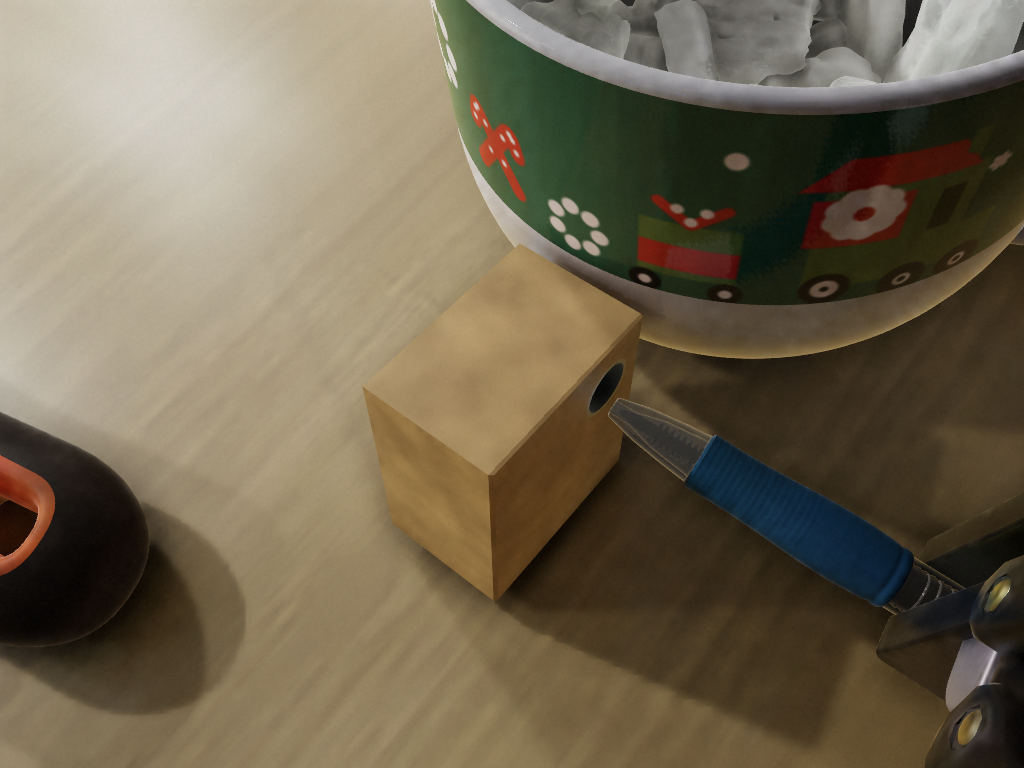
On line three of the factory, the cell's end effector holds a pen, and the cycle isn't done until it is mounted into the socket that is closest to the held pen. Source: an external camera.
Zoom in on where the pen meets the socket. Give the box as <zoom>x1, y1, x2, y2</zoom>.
<zoom>550, 330, 790, 570</zoom>
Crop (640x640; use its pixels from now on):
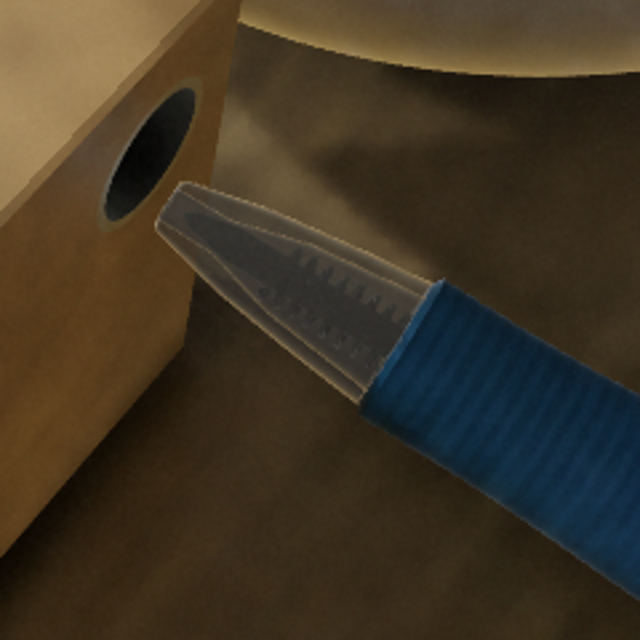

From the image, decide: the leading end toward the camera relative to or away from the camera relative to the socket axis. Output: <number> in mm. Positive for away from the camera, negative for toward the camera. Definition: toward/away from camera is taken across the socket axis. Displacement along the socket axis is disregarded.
3.4

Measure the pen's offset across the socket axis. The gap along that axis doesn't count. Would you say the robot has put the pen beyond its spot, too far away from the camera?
Yes

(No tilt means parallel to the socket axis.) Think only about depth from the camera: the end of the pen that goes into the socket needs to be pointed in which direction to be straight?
Away from the camera

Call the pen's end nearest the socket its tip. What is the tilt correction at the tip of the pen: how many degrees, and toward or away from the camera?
12° away from the camera

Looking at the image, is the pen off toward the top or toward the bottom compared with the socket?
It's off toward the bottom of the image.

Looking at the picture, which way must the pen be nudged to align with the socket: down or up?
Up
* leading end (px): (167, 203)
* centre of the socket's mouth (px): (150, 154)
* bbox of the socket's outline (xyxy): [104, 87, 195, 220]
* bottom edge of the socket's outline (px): (109, 220)
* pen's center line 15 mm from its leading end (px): (369, 329)
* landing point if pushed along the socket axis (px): (146, 190)
